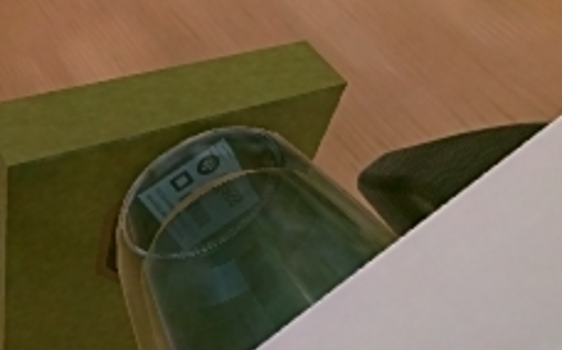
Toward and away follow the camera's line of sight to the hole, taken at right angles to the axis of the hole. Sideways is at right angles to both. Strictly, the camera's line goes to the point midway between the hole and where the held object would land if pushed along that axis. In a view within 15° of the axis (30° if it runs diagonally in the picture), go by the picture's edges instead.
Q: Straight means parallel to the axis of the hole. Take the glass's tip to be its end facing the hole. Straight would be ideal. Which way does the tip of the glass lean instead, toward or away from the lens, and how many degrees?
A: Away from the lens, 5°
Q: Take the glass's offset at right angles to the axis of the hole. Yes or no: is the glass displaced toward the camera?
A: Yes
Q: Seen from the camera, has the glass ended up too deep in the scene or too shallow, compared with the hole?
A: Too shallow
